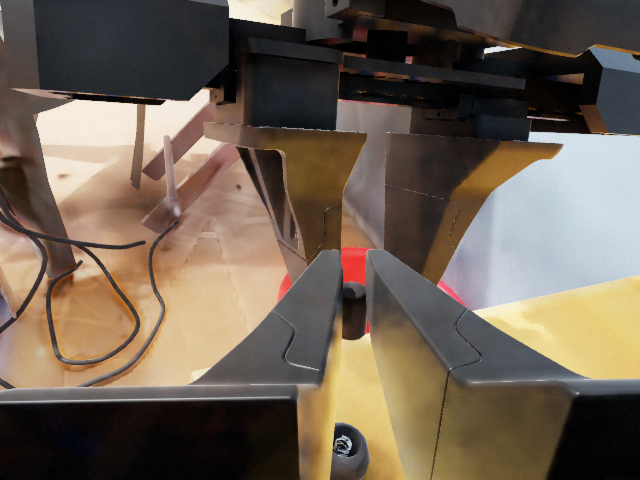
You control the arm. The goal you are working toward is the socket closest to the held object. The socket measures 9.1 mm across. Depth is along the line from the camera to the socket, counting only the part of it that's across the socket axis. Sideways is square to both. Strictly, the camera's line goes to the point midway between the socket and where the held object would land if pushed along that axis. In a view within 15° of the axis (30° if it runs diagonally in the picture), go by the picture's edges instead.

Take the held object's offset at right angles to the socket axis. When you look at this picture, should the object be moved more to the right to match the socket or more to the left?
right

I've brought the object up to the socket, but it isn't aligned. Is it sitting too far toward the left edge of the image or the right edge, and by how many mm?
The left edge, 9.1 mm

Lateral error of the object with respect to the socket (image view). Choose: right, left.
Left

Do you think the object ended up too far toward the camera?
No

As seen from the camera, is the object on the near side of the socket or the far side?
far

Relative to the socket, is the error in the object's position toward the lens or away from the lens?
Away from the lens

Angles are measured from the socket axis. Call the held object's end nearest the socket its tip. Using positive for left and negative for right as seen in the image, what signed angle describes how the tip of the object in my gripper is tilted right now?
-14°

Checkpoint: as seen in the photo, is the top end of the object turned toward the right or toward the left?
left

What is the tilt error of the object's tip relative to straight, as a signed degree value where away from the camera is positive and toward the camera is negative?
-3°
